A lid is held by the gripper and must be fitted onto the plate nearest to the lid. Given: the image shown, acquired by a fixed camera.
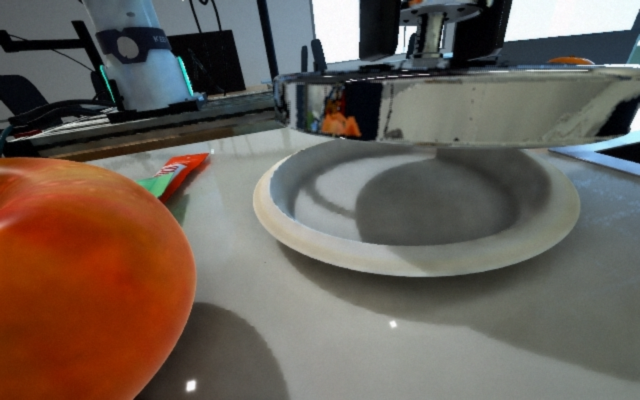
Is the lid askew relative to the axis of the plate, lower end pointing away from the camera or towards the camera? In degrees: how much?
Towards, 5°
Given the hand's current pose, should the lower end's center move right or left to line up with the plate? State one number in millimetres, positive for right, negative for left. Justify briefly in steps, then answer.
Lower end at (416, 115), plate at (392, 167)
Gap along the axis ≈ 28.4 mm
Pushed straight on, it lands at (412, 172)
Its miss has a component of 20.0 px right
Scale that way ≈ 1.97 px/mm
Offset = 20.0 / 1.97 = 10.2 mm
Final answer: -10.2
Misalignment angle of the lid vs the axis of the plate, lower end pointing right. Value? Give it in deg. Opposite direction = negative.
-4
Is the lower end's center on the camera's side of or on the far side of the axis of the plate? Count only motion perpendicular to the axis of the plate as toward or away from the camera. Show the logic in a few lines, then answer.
Lower end at (416, 115), plate at (392, 167)
Gap along the axis ≈ 28.4 mm
Pushed straight on, it lands at (412, 172)
Its miss has a component of 4.6 px towards the camera
Scale that way ≈ 0.76 px/mm
Offset = 4.6 / 0.76 = 6.1 mm
Final answer: Camera's side
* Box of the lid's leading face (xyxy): [275, 103, 627, 154]
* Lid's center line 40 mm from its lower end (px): (432, 9)
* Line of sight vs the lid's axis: 83°
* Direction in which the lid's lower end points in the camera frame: [0.02, 0.90, 0.44]
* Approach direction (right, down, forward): [0.11, 0.86, 0.50]
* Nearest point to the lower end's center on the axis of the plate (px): (394, 114)
